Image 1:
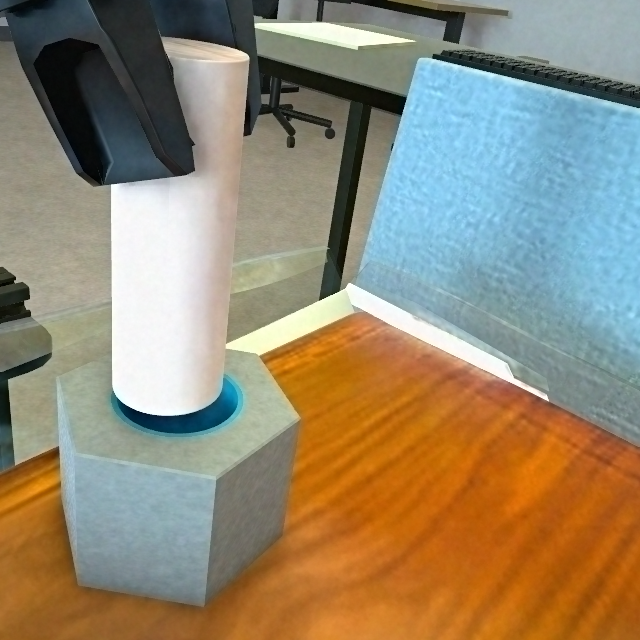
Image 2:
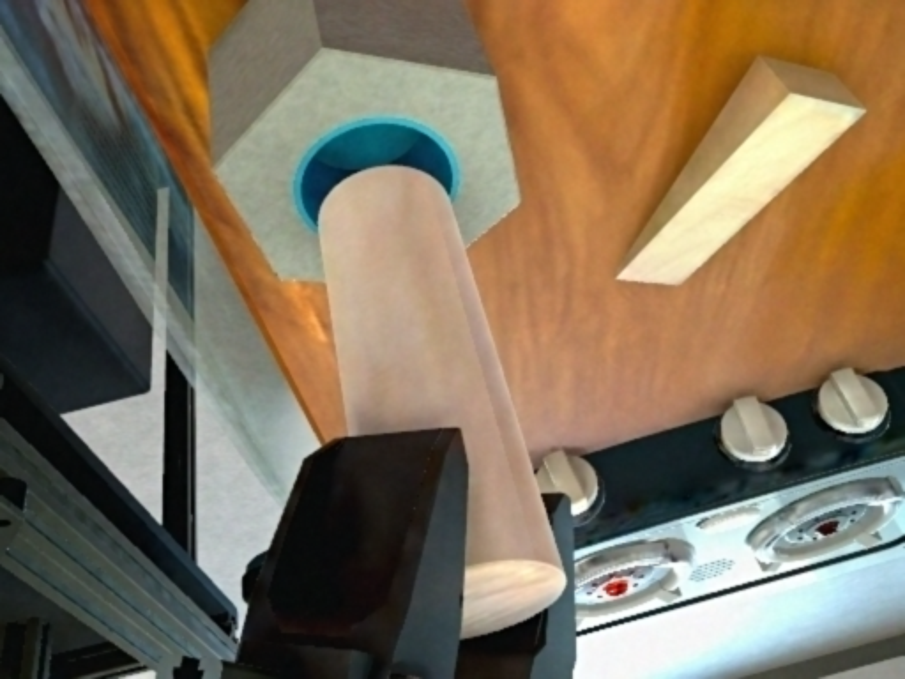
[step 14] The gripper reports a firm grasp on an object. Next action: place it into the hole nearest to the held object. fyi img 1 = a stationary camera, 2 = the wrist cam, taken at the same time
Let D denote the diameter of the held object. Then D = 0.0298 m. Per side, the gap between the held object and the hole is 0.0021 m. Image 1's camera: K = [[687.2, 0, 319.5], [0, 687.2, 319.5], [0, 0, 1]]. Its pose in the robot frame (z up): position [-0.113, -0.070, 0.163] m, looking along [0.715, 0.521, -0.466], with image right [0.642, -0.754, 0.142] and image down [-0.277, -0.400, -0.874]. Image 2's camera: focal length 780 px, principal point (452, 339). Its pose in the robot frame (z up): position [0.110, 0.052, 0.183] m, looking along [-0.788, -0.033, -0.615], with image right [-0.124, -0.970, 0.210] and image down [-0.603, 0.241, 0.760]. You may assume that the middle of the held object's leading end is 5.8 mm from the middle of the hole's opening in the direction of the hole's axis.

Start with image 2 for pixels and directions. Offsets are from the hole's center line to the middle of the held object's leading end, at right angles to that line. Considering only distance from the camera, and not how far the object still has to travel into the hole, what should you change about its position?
Move it closer to the camera
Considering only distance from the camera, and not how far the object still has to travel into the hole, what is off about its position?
It is too far from the camera
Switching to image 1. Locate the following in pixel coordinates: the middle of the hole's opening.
(178, 396)
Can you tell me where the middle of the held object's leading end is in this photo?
(168, 384)
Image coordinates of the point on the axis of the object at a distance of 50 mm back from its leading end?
(174, 214)
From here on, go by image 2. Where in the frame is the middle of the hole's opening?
(378, 188)
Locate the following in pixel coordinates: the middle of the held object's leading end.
(385, 218)
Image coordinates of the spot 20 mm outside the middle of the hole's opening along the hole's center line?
(392, 250)
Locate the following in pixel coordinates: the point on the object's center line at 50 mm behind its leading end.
(426, 401)
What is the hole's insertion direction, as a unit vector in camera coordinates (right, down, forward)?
[-0.21, -0.76, 0.61]
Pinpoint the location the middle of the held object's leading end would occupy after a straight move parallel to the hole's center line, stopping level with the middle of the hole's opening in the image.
(381, 201)
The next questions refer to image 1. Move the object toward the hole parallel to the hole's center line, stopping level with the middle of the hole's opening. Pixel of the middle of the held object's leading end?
(167, 401)
